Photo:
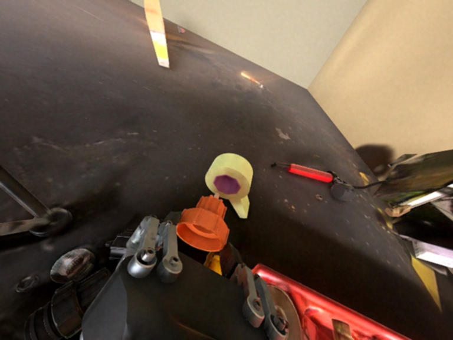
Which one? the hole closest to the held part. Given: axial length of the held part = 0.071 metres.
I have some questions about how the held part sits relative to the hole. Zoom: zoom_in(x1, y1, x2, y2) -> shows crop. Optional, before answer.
zoom_in(160, 140, 260, 240)
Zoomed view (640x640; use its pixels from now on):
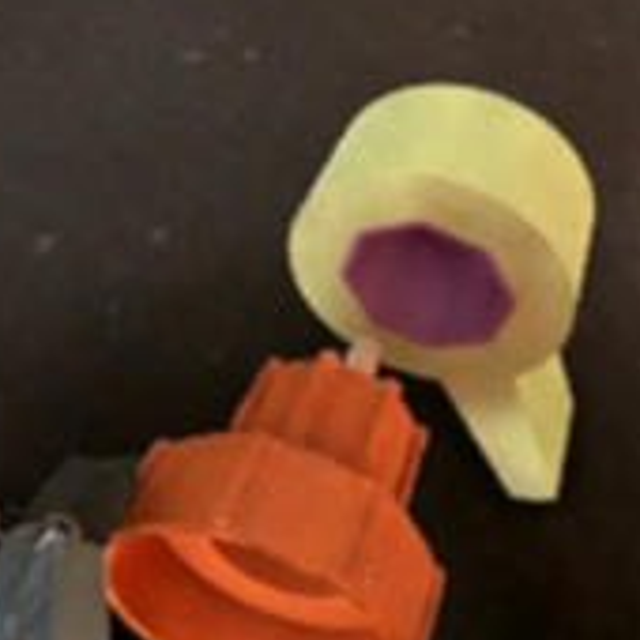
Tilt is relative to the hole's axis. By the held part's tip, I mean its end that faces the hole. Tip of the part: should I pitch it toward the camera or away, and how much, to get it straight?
Toward, 4°
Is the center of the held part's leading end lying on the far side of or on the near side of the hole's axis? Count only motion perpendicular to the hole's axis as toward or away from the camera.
Far side
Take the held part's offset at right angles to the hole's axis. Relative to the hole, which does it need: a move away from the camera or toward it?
toward
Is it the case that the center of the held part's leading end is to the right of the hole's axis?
No
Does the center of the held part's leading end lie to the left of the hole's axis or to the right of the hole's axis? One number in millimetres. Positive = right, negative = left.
-8.1
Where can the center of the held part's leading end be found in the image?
(369, 344)
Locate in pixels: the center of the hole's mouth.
(426, 289)
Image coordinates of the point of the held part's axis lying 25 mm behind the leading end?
(334, 425)
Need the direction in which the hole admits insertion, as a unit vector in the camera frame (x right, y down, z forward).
[0.27, -0.63, 0.73]
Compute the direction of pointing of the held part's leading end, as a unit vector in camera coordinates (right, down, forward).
[0.26, -0.57, 0.78]
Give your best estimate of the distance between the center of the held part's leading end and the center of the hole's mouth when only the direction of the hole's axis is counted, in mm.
18.5
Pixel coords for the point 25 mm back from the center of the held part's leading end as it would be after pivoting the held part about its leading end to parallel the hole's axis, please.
(333, 429)
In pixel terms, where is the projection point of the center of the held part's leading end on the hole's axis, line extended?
(405, 344)
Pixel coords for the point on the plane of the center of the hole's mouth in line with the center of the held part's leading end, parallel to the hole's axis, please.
(391, 290)
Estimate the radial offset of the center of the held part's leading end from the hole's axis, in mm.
10.0
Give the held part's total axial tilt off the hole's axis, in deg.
4
